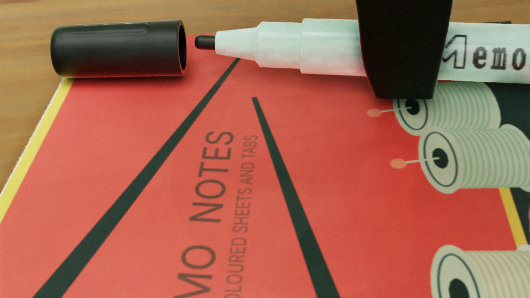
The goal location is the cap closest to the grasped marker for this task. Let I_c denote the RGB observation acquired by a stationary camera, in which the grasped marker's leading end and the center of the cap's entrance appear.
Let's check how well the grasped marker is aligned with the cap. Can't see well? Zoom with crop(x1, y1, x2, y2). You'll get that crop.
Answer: crop(150, 0, 320, 170)
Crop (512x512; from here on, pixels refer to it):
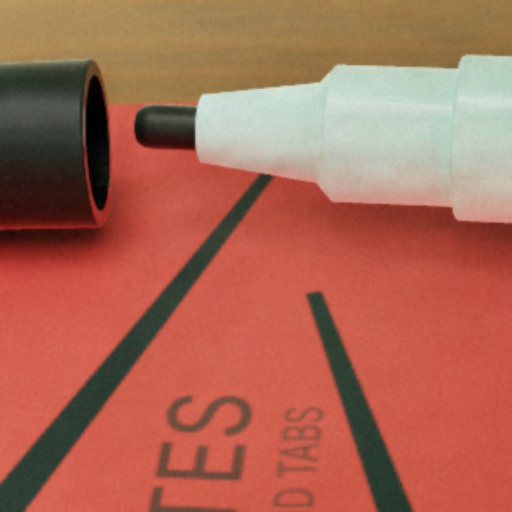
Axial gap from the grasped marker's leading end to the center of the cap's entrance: 3.9 mm

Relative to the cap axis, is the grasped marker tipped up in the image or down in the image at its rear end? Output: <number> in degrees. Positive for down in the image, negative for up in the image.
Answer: 4

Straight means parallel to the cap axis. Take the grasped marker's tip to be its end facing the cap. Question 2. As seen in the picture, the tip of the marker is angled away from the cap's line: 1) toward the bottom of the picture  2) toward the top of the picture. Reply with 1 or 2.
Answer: 2

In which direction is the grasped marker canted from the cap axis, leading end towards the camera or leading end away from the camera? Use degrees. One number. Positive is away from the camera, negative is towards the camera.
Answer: 5

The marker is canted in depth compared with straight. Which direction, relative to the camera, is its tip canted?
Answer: Away from the camera
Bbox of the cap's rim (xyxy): [85, 75, 109, 210]
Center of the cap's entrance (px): [97, 143]
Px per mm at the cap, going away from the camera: 1.9
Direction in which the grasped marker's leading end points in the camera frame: [-0.99, -0.06, 0.16]

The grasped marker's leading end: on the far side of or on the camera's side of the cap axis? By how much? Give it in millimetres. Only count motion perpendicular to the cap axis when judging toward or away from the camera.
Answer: Camera's side, 1.3 mm

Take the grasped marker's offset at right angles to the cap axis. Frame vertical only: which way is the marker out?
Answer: Toward the top
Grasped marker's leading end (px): [137, 126]
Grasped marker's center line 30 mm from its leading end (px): [470, 138]
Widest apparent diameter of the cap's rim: 135 px
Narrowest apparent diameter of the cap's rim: 24 px
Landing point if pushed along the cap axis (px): [94, 127]
